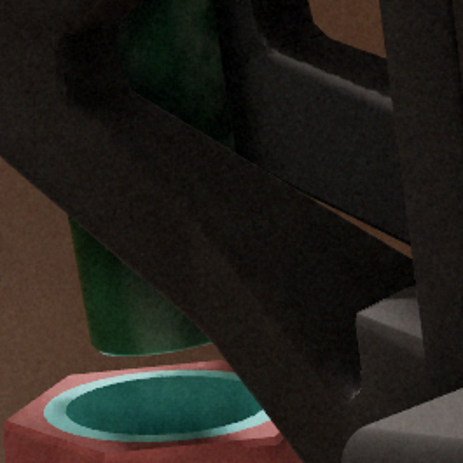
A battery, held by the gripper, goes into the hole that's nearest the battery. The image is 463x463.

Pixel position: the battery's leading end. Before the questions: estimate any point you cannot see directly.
(177, 335)
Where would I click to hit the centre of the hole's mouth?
(166, 404)
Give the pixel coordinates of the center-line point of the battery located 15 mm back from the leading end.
(146, 152)
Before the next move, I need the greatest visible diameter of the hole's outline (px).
203 px
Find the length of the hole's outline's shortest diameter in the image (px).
58 px
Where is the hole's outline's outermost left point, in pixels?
(65, 410)
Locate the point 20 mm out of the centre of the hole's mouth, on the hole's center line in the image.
(155, 159)
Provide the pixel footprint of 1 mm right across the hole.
12.2
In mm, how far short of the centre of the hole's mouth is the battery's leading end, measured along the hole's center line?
5.1 mm
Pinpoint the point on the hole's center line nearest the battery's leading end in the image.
(163, 343)
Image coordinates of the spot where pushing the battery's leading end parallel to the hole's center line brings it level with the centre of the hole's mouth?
(179, 395)
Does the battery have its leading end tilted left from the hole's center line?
No
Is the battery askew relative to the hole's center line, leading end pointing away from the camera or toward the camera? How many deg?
Toward, 3.2°
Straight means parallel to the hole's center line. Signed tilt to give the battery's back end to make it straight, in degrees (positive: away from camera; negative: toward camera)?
-3.2°
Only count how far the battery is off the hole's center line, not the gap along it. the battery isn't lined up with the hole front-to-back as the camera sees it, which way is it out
back, away from the camera
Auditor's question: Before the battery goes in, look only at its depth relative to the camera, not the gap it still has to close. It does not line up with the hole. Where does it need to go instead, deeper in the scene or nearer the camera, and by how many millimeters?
Nearer the camera, 2.3 mm
